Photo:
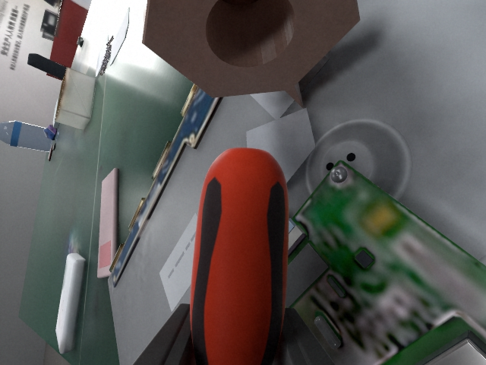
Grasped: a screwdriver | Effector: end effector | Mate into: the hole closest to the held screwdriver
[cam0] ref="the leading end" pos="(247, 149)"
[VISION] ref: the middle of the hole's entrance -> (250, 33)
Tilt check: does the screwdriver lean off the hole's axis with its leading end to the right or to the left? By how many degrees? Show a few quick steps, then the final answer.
Leading end at (247, 149)
50 mm back along its center line: (236, 327)
If it were straight, that would be at (267, 347)
The difference has a component of 33.0 px to the left
At about 3.93 px/mm, that's 33.0 / 3.93 = 8.4 mm
Its tail end leans asin(8.4 / 50) = 10° that way, so its leading end points to the right
=> Right, 10°

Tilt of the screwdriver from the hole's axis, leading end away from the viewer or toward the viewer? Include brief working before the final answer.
If it were straight, the screwdriver would be seen about 65° from end-on
It's seen about 78° from end-on
Its tail end leans 78 - 65 = 13° away from the viewer, so its leading end points toward the viewer
=> Toward

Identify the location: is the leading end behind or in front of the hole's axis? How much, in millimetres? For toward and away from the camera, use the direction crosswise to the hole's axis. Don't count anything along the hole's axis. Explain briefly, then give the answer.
Leading end at (247, 149), hole at (250, 33)
Gap along the axis ≈ 34.5 mm
Pushed straight in, it lands at (238, 56)
Its miss has a component of 20.7 px away from the viewer
Scale that way ≈ 2.66 px/mm
Offset = 20.7 / 2.66 = 7.8 mm
=> Behind, 7.8 mm

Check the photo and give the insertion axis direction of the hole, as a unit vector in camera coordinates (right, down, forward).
[-0.09, -0.95, 0.29]
